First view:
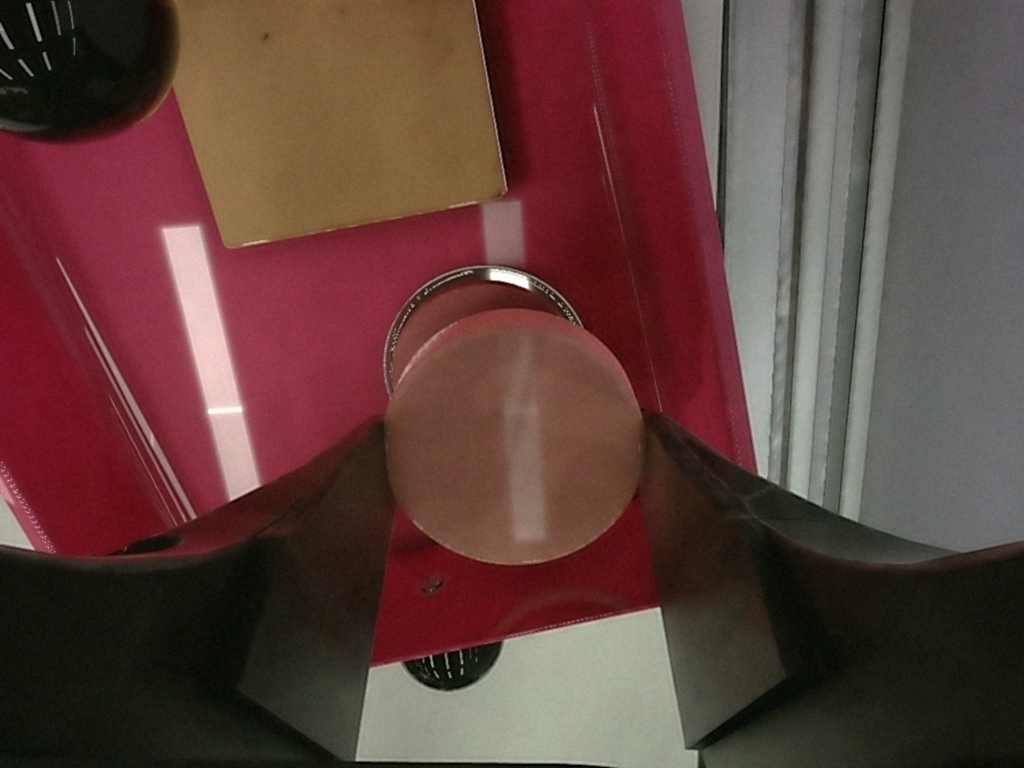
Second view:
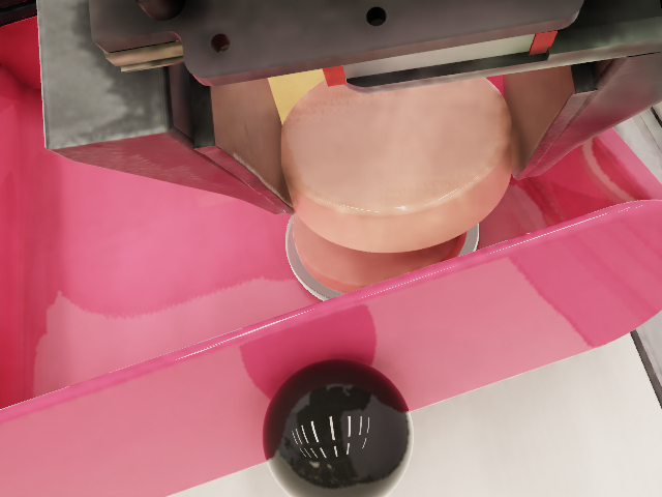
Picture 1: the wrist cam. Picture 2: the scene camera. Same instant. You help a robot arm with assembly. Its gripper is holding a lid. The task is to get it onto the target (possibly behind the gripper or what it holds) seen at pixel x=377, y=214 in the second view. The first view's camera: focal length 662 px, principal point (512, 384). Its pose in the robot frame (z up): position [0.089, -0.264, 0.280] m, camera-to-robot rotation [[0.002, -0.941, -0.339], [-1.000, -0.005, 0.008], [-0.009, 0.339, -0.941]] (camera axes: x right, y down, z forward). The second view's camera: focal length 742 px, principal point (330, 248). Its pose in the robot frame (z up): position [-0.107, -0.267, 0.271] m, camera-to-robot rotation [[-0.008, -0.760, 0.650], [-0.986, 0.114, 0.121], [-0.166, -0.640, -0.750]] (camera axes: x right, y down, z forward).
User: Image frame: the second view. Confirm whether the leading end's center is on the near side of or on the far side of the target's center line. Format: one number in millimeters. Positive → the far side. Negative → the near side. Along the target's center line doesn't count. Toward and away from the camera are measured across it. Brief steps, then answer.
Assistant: The second view: leading end at (397, 166), target at (377, 214)
The first view: leading end at (513, 428), target at (486, 377)
Let g be the gap along the axis, d the offset away from the second view's camera, and s the offset to the right in the second view
s ≈ 6.9 mm
In the second view it looks 10.9 mm out along the axis: 0.68 g + 0.73 d - 0.02 s = 10.9
In the first view it looks 10.6 mm out along the axis: 0.33 g - 0.93 d - 0.18 s = 10.6
Solving: g = 21.7 mm, d = -5.0 mm
Final answer: -5.0

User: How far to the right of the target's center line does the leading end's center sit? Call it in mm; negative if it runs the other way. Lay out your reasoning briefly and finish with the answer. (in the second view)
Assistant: Leading end at (397, 166), target at (377, 214)
Gap along the axis ≈ 21.5 mm
Pushed straight on, it lands at (404, 224)
Its miss has a component of 25.4 px right
Scale that way ≈ 3.67 px/mm
Offset = 25.4 / 3.67 = 6.9 mm
Final answer: 6.9
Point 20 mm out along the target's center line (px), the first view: (482, 407)
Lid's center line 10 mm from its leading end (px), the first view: (513, 447)
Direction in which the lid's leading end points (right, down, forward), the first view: [0.02, -0.34, 0.94]
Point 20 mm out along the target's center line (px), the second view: (368, 162)
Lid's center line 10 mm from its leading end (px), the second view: (392, 136)
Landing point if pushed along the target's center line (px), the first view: (514, 395)
